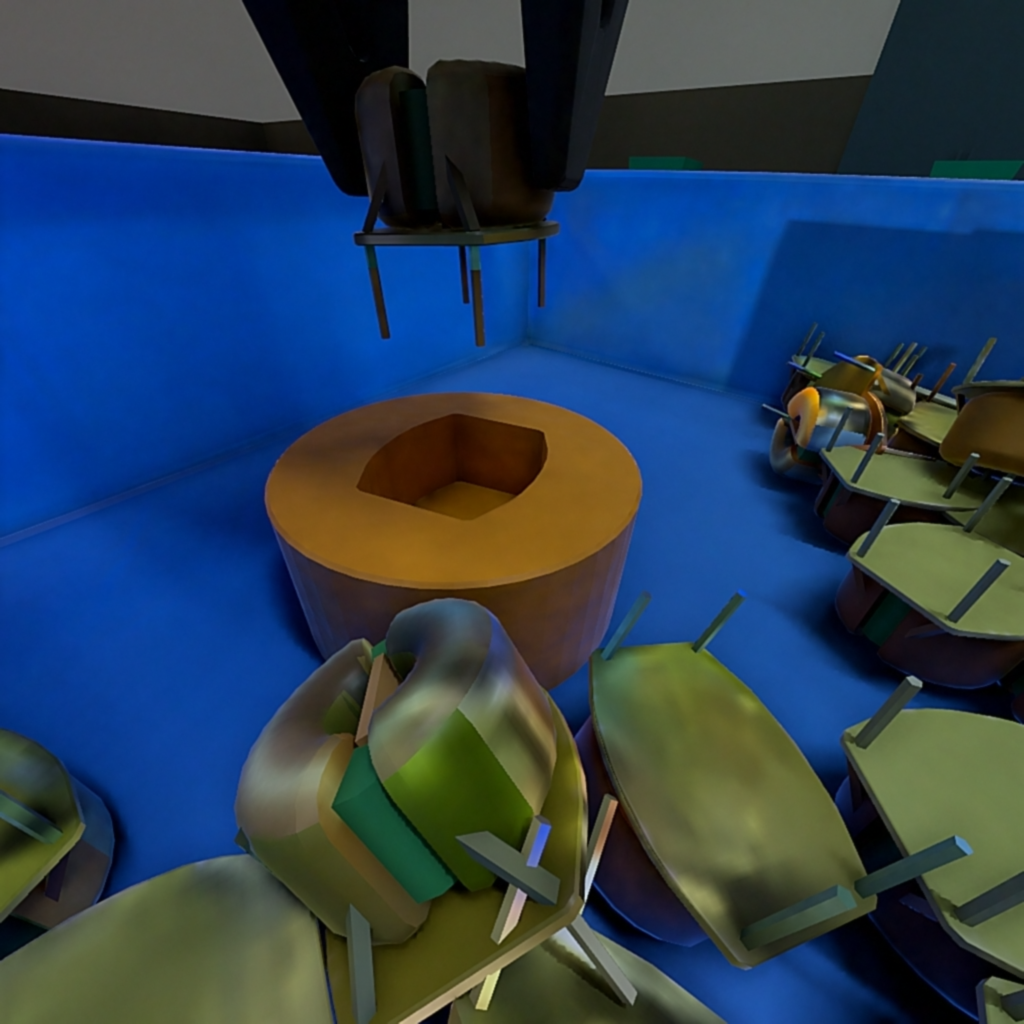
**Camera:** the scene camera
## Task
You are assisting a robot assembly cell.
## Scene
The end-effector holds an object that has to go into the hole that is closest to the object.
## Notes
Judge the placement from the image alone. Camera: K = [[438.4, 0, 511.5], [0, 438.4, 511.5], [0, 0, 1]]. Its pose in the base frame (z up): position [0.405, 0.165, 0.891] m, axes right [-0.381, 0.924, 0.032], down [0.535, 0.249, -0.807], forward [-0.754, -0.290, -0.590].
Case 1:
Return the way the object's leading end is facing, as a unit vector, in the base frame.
[-0.01, 0.06, -1.00]

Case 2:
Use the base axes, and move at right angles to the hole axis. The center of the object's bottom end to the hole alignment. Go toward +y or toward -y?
+y

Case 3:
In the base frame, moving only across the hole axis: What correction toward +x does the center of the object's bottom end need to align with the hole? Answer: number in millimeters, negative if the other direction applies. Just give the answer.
7.6

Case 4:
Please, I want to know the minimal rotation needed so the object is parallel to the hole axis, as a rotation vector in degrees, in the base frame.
[-3, -1, 0]

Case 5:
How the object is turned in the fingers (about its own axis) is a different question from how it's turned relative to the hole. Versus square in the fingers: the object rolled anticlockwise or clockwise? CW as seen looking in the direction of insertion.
clockwise

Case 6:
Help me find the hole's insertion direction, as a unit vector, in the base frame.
[0.00, 0.00, -1.00]

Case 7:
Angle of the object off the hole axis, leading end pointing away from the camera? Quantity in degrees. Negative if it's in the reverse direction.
-1

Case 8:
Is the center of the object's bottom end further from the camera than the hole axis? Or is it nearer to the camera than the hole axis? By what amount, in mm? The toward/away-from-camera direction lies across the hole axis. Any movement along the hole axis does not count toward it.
further, 7.2 mm

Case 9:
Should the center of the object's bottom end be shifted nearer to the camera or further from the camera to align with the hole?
nearer

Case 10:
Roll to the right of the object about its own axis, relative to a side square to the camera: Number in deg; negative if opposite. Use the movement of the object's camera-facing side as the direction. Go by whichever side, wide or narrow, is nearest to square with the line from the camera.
-26

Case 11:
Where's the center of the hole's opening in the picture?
[460, 456]

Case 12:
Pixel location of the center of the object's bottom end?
[472, 320]

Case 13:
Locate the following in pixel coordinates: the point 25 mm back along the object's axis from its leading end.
[458, 124]

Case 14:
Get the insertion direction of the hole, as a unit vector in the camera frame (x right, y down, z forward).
[-0.03, 0.81, 0.59]

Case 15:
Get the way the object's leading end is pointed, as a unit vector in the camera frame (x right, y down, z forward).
[0.02, 0.81, 0.58]

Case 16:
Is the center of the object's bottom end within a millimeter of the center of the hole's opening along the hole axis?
no

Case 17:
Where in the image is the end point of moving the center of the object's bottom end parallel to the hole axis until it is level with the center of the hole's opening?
[474, 438]
